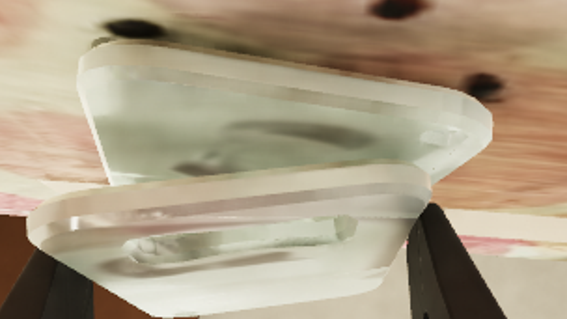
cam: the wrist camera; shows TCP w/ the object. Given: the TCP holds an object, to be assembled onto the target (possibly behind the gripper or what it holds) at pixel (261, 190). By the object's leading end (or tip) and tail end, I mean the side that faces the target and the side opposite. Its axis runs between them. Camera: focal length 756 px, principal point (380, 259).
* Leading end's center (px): (253, 247)
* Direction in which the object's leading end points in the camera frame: [-0.14, -0.97, 0.18]
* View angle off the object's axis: 77.7 degrees
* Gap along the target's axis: 8 mm
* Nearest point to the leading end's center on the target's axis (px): (256, 242)
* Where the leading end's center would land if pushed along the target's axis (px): (258, 198)
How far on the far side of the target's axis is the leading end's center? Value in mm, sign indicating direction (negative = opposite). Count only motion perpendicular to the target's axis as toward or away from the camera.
6
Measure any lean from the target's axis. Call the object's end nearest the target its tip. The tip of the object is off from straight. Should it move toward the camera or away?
toward
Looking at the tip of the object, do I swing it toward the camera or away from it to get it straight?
Toward
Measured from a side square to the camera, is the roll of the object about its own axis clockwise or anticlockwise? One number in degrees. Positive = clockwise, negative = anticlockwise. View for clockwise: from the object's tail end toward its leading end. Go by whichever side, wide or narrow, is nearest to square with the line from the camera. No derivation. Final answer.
-2.6
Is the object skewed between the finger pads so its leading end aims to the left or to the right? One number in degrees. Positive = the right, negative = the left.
-3.5
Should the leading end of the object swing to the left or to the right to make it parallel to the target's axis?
Right
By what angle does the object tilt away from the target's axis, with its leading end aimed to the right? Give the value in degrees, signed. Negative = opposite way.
-11.2
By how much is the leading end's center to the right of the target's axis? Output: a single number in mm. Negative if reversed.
0
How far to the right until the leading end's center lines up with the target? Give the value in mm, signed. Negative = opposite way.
0
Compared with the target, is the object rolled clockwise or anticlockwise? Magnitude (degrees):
9.2 degrees anticlockwise
